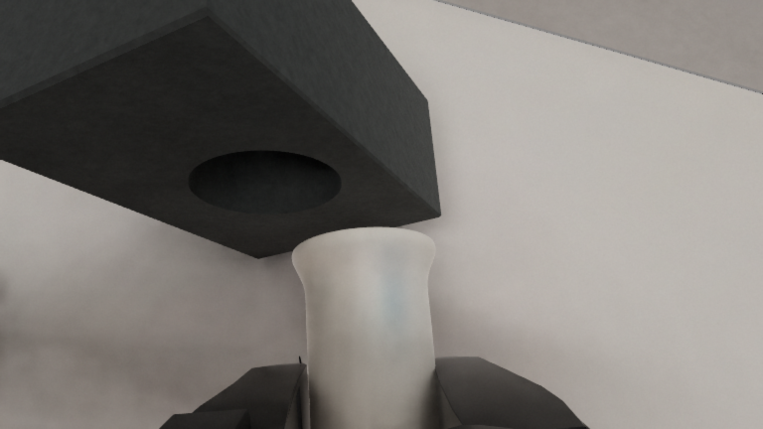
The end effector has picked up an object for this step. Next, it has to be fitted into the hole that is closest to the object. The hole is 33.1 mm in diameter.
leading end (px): (363, 249)
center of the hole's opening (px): (266, 186)
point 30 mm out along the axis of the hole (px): (266, 321)
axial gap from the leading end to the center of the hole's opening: 17 mm
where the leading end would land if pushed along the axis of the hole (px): (359, 176)
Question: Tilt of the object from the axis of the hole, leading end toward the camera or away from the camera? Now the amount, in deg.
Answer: toward, 1°
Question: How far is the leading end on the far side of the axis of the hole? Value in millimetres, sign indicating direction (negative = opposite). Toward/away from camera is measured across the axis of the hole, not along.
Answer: -4
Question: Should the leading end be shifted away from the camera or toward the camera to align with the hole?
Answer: away
